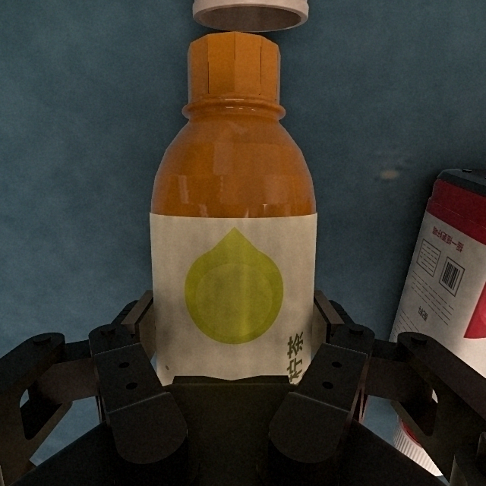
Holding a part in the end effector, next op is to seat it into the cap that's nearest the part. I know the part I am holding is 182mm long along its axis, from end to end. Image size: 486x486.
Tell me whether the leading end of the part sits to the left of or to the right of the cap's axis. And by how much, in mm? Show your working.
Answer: Leading end at (234, 54), cap at (250, 20)
Gap along the axis ≈ 10.6 mm
Pushed straight in, it lands at (234, 21)
Its miss has a component of 16.1 px to the left
Scale that way ≈ 2.73 px/mm
Offset = 16.1 / 2.73 = 5.9 mm
Answer: Left, 5.9 mm
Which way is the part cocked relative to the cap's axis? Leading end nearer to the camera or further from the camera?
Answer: Further
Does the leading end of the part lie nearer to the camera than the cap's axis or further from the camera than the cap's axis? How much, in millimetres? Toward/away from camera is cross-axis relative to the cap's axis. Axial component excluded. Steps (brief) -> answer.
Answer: Leading end at (234, 54), cap at (250, 20)
Gap along the axis ≈ 10.6 mm
Pushed straight in, it lands at (234, 21)
Its miss has a component of 0.9 px further from the camera
Scale that way ≈ 0.66 px/mm
Offset = 0.9 / 0.66 = 1.4 mm
Answer: Further, 1.4 mm
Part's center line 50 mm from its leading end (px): (234, 187)
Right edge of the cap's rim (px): (301, 21)
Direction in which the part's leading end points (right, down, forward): [0.00, -0.99, -0.17]
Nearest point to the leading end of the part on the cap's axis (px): (249, 54)
